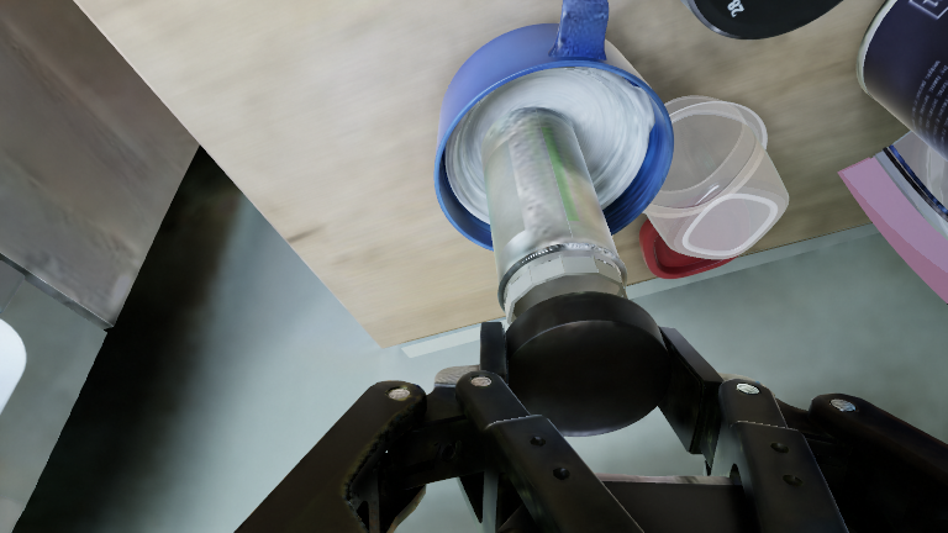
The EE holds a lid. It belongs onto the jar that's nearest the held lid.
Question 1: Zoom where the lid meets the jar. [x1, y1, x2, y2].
[390, 160, 700, 470]
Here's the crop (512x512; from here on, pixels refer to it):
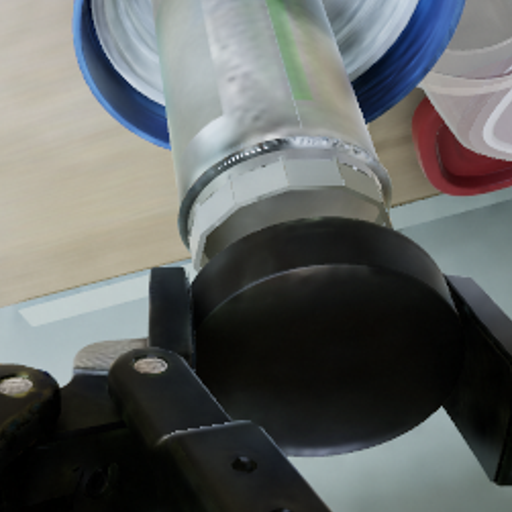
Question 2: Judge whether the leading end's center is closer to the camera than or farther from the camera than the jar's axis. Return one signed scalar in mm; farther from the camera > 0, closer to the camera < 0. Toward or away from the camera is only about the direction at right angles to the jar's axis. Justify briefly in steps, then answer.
Leading end at (312, 321), jar at (292, 250)
Gap along the axis ≈ 25.4 mm
Pushed straight on, it lands at (285, 216)
Its miss has a component of 34.4 px closer to the camera
Scale that way ≈ 2.79 px/mm
Offset = 34.4 / 2.79 = 12.3 mm
Answer: -12.3
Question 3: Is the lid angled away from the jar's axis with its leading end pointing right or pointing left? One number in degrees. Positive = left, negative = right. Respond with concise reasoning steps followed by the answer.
Leading end at (312, 321)
10 mm back along its center line: (321, 361)
If it were straight, that would be at (324, 369)
The difference has a component of 1.1 px left
At about 5.67 px/mm, that's 1.1 / 5.67 = 0.2 mm
Its rear end leans asin(0.2 / 10) = 1° that way, so its leading end points right
Answer: -1
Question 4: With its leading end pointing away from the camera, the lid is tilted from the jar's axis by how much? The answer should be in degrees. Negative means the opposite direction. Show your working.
Leading end at (312, 321)
10 mm back along its center line: (321, 361)
If it were straight, that would be at (324, 369)
The difference has a component of 6.3 px closer to the camera
At about 2.67 px/mm, that's 6.3 / 2.67 = 2.4 mm
Its rear end leans asin(2.4 / 10) = 14° that way, so its leading end points farther from the camera
Answer: 14
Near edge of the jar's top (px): (277, 188)
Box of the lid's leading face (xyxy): [178, 215, 448, 409]
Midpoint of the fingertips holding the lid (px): (301, 308)
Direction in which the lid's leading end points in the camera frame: [0.01, -0.58, 0.82]
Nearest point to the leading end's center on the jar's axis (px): (318, 352)
